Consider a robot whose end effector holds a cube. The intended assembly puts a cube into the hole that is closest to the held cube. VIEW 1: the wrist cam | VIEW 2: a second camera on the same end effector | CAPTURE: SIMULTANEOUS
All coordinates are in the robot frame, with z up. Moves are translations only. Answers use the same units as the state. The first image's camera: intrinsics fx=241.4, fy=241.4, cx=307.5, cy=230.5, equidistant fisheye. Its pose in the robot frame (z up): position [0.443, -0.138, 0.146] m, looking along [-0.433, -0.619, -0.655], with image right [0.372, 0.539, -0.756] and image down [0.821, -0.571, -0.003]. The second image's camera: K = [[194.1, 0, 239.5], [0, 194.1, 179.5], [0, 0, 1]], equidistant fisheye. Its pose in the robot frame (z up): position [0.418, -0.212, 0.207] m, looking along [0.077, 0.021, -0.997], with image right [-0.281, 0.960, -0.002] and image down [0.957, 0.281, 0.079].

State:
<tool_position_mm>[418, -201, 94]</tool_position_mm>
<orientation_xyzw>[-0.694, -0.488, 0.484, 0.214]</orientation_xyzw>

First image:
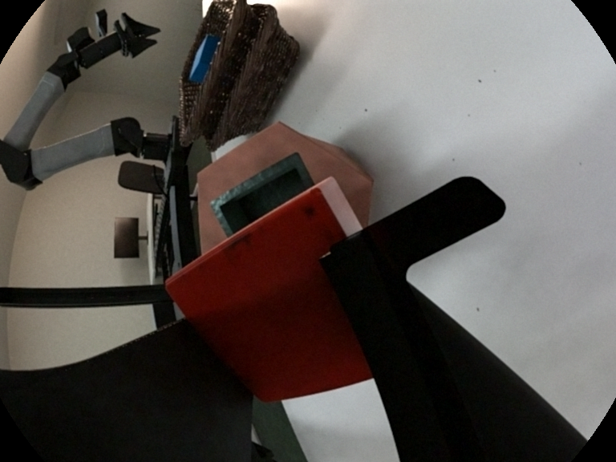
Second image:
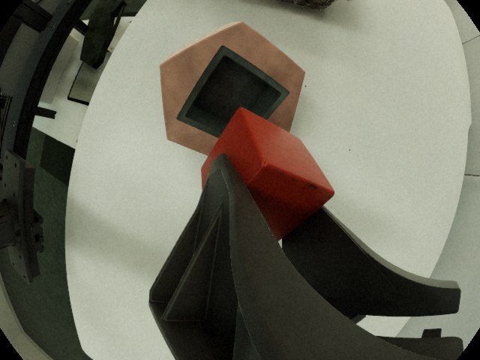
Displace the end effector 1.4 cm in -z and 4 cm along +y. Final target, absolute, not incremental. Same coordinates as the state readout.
[418, -161, 80]
